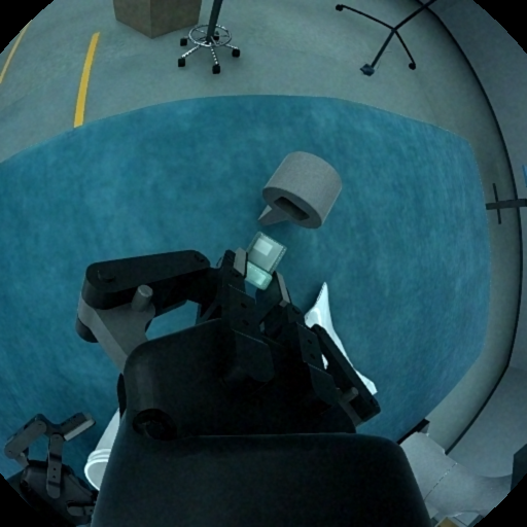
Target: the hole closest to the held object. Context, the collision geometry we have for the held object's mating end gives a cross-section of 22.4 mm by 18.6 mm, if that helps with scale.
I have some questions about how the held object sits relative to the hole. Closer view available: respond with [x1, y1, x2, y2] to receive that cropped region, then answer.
[210, 190, 340, 320]
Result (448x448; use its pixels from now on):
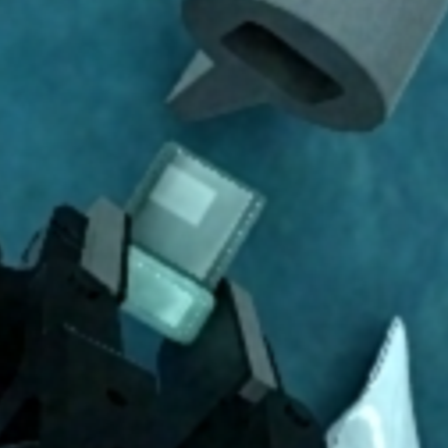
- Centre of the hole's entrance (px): (281, 65)
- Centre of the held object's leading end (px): (215, 173)
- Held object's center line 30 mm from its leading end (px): (137, 303)
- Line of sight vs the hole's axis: 67.5°
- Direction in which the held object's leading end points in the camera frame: [0.51, -0.86, 0.05]
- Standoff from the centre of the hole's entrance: 28.1 mm
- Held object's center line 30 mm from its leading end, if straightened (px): (136, 303)
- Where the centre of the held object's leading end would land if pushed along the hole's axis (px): (284, 61)
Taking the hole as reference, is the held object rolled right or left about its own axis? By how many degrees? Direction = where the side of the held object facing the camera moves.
Left, 15.3°
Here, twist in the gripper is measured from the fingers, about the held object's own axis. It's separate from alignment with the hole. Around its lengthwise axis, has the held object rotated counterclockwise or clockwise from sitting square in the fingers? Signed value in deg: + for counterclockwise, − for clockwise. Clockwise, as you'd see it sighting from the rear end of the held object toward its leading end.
16.4
